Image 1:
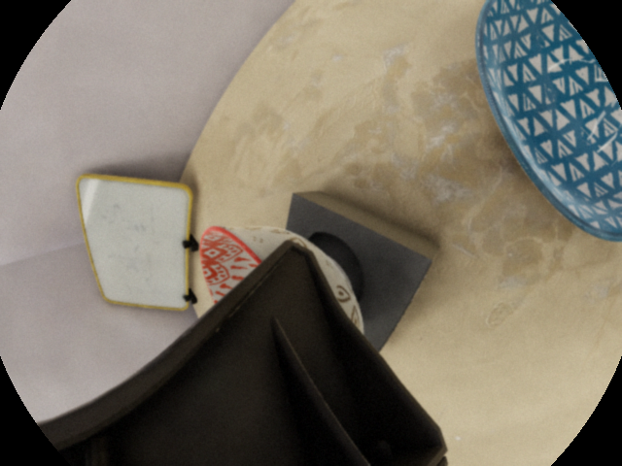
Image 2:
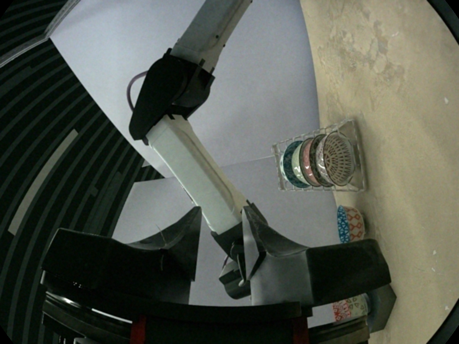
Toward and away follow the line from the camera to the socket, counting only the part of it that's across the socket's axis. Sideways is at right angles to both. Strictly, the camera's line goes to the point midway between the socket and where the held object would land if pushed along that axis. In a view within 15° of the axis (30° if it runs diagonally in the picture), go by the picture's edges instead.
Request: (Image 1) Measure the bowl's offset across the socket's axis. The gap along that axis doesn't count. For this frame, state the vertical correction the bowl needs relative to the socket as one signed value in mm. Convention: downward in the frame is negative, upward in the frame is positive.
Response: +5.3 mm
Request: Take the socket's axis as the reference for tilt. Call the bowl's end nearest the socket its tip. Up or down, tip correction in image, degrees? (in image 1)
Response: Down 4°
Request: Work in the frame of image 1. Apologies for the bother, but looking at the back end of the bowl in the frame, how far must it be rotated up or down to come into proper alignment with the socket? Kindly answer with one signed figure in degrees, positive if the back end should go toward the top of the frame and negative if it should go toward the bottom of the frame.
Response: +4°
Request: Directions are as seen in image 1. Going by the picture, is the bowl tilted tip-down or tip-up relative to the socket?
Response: tip-up
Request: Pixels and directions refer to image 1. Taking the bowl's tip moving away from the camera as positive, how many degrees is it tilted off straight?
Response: -10°
